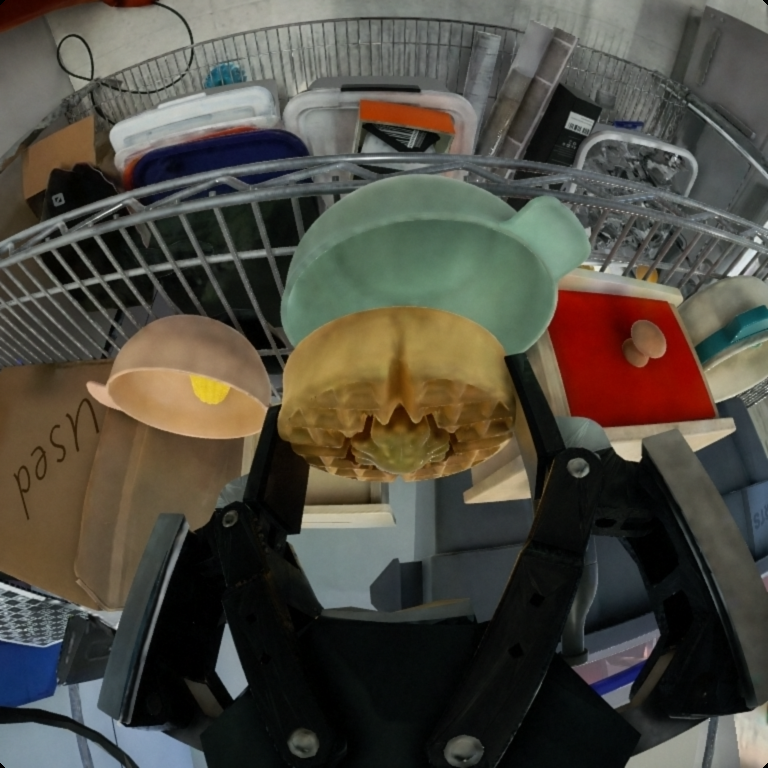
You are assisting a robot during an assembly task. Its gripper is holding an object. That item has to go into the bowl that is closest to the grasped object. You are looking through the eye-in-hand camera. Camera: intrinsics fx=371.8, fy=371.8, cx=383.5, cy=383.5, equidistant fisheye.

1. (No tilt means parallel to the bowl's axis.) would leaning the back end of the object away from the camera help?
yes
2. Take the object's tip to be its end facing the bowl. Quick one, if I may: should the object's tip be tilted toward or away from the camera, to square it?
Toward
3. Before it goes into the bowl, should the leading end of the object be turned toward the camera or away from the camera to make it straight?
toward
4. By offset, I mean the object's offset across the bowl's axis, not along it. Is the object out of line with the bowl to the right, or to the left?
left
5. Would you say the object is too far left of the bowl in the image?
Yes
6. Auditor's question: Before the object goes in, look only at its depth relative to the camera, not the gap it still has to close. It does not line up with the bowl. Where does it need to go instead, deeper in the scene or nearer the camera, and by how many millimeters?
Deeper in the scene, 21.1 mm
